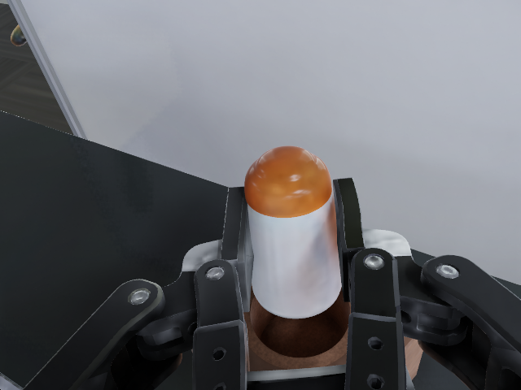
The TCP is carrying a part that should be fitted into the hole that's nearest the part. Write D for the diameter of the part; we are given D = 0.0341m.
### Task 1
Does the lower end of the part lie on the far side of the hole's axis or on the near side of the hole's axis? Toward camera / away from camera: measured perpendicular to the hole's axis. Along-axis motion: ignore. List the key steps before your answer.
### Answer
Bottom at [297, 288], hole at [299, 310]
Gap along the axis ≈ 4.1 mm
Pushed straight in, it lands at [297, 293]
Its miss has a component of 16.6 px to the far side
Scale that way ≈ 2.24 px/mm
Offset = 16.6 / 2.24 = 7.4 mm
Answer: Far side
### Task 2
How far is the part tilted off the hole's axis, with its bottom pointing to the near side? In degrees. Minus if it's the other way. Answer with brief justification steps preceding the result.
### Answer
Bottom at [297, 288]
50 mm back along its center line: [287, 182]
If it were straight, that would be at [289, 199]
The difference has a component of 18.5 px to the far side
At about 2.21 px/mm, that's 18.5 / 2.21 = 8.4 mm
Its top leans asin(8.4 / 50) = 10° that way, so its bottom points to the near side
Answer: 10
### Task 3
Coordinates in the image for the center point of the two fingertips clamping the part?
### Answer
[290, 204]
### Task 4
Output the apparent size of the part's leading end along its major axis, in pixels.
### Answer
83
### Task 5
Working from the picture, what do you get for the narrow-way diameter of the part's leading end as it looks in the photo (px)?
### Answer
61
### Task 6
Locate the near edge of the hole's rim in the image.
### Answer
[303, 357]
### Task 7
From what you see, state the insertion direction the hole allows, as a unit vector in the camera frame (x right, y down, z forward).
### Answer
[0.10, 0.69, 0.71]
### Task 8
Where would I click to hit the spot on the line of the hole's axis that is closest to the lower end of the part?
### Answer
[299, 304]
